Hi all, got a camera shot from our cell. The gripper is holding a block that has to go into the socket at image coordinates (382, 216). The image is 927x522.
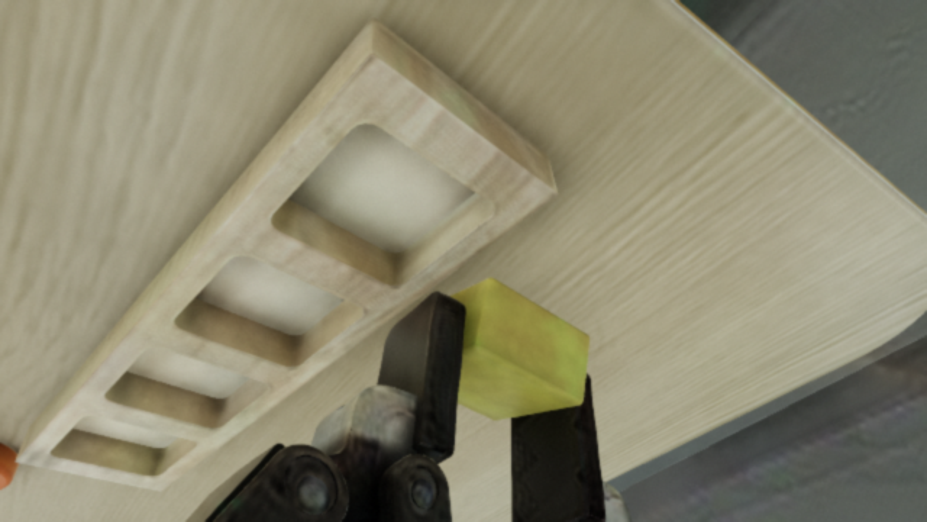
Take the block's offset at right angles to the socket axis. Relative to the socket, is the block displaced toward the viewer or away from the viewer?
Away from the viewer
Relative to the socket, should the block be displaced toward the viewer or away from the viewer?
Toward the viewer
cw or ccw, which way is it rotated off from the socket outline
ccw
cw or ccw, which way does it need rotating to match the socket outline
cw
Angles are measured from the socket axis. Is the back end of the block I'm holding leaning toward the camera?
No.
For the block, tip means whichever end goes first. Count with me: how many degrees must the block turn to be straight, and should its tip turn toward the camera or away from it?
9 degrees, away from the camera.
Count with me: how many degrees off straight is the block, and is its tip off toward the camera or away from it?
9 degrees, toward the camera.
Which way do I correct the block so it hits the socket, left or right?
left
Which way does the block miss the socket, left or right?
right
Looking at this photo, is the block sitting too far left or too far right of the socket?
It's sitting too far right.
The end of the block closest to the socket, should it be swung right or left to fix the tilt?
It should be swung left.
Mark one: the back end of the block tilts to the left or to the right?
left
